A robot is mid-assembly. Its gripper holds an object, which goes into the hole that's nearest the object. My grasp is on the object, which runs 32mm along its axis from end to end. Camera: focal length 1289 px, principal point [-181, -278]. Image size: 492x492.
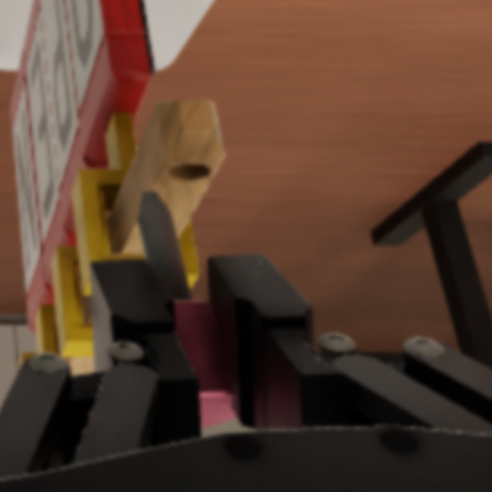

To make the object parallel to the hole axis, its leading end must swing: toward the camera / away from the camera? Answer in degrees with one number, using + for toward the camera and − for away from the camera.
8
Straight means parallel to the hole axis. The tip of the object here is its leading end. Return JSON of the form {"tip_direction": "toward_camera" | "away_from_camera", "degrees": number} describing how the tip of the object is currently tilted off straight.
{"tip_direction": "away_from_camera", "degrees": 8}
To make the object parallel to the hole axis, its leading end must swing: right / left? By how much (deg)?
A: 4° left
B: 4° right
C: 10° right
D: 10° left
B
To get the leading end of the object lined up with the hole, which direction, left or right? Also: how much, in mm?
6.3 mm right
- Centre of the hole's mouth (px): [187, 171]
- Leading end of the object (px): [149, 192]
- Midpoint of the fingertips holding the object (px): [177, 311]
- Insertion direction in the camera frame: [0.01, -0.78, 0.63]
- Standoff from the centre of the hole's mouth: 2.2 mm
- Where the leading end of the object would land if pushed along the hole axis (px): [146, 178]
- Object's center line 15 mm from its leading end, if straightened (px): [164, 294]
